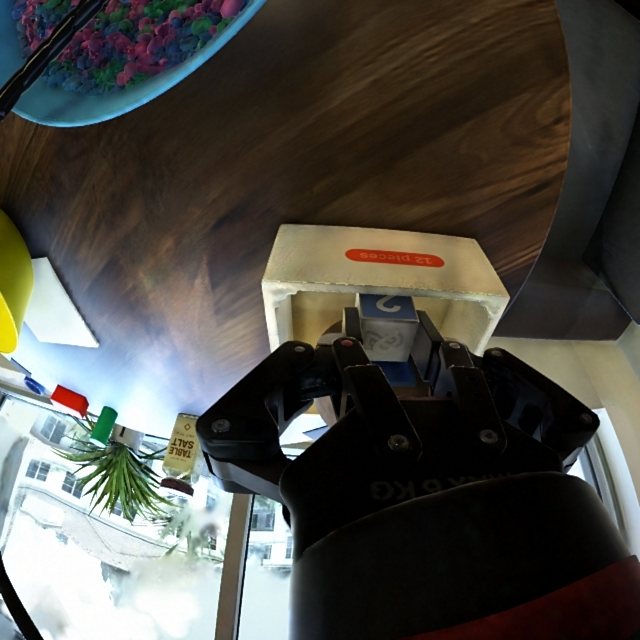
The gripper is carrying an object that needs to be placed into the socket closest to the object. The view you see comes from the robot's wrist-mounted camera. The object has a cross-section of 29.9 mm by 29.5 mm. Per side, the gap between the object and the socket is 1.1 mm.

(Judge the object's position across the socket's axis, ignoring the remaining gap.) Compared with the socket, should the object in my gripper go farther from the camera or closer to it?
It should go closer to the camera.
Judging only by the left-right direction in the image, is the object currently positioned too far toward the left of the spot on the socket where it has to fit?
Yes
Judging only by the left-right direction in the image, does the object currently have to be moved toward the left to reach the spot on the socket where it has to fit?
No
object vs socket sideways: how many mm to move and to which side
2 mm, right
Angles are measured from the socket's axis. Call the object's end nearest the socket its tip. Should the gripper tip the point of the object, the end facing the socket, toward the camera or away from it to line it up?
Away from it
